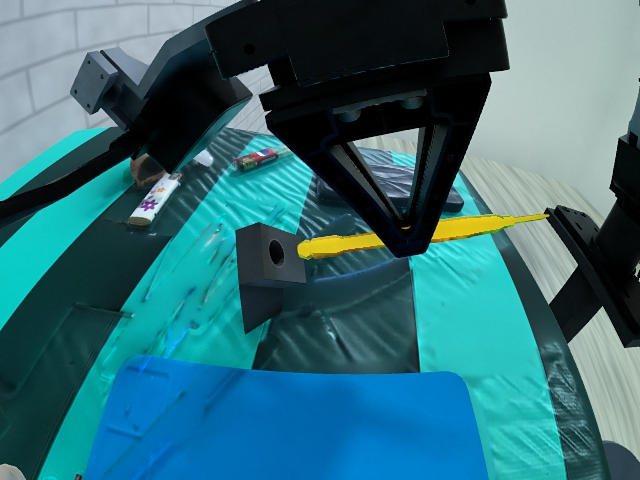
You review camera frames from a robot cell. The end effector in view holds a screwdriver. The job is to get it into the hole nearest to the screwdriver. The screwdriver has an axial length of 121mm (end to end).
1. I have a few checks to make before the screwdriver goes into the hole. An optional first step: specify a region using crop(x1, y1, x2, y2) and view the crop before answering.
crop(250, 190, 370, 310)
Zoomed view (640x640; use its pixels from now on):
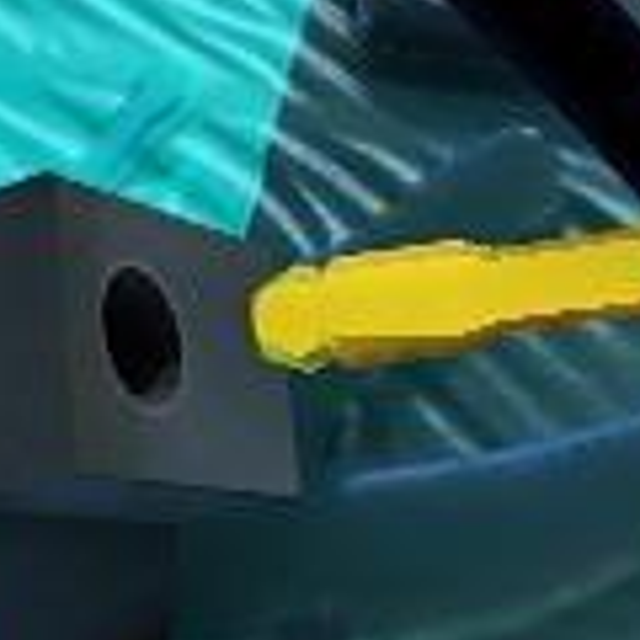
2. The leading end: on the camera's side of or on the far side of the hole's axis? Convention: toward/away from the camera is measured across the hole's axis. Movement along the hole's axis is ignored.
Far side
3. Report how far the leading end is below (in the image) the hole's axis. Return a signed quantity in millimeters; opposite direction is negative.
1.5
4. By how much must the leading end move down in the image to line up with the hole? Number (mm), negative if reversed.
-1.5
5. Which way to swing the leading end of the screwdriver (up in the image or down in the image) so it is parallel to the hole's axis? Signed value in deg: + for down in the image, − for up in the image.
7
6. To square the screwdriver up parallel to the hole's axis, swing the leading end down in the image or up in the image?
Down
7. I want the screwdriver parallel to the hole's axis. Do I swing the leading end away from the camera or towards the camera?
Away
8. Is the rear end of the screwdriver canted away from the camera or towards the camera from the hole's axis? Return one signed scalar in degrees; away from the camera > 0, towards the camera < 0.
12
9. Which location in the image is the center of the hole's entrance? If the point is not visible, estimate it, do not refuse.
(143, 337)
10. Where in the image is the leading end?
(263, 323)
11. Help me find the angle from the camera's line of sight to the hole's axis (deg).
56°
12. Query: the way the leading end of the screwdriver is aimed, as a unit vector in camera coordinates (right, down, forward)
[-0.96, 0.14, 0.23]
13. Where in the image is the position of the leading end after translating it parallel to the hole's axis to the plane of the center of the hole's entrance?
(174, 346)
